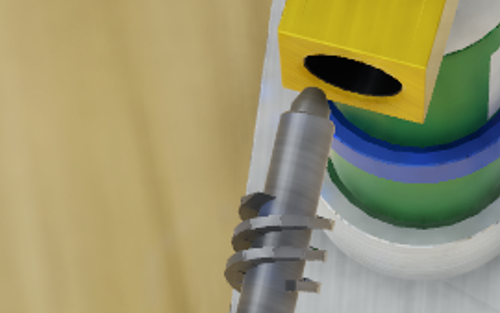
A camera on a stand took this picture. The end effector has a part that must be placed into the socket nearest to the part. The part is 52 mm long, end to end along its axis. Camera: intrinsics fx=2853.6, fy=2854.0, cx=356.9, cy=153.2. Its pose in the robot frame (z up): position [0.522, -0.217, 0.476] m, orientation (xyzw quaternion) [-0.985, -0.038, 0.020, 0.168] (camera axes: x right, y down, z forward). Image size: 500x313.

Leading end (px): (315, 88)
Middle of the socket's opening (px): (352, 78)
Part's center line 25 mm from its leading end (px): (272, 281)
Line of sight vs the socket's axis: 71.1°
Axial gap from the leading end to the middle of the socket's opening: 3.1 mm
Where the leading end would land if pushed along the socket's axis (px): (321, 66)

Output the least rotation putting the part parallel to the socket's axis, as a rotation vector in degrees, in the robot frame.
[-3, 1, -4]

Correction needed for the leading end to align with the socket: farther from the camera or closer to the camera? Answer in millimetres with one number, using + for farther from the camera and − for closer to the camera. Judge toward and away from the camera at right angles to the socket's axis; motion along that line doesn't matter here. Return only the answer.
0.9

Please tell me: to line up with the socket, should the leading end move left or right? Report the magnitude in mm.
Right, 4.0 mm

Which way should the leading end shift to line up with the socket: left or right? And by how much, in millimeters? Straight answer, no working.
Right, 4.0 mm

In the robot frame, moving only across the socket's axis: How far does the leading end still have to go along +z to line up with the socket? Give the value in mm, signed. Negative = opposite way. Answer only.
-1.4

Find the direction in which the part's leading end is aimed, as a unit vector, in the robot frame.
[0.13, 0.99, 0.07]

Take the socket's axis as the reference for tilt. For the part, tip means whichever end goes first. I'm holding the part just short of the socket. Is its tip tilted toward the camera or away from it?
Toward the camera.

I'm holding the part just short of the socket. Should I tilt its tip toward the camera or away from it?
Away from the camera.

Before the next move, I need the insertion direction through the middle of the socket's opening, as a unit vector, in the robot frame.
[0.20, 0.98, 0.01]

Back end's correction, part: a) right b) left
b

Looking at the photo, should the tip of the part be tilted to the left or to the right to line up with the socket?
To the right.
